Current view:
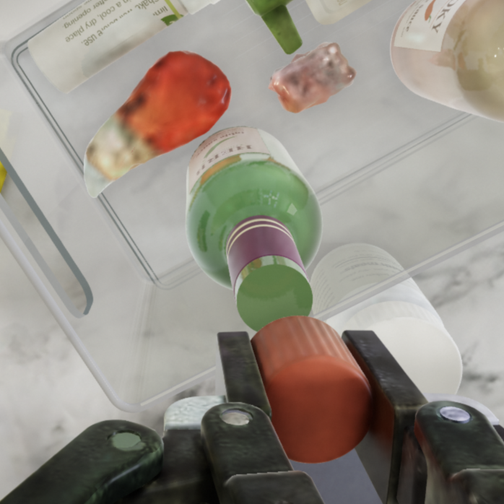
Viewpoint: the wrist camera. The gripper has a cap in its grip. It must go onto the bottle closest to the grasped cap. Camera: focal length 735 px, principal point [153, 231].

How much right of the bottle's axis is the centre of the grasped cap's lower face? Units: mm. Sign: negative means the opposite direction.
0.5
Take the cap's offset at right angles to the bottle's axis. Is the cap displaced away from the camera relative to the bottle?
Yes
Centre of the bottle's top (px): [274, 300]
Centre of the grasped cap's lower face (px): [294, 365]
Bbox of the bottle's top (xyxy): [236, 264, 313, 335]
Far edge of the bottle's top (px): [284, 334]
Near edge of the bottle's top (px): [264, 265]
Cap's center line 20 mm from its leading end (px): [313, 408]
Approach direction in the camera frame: [0.06, -0.27, 0.96]
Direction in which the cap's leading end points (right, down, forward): [0.00, -0.26, 0.97]
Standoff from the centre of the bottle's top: 35.7 mm
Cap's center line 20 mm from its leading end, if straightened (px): [307, 410]
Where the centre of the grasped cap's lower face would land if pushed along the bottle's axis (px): [277, 306]
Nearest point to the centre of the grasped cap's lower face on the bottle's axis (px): [290, 358]
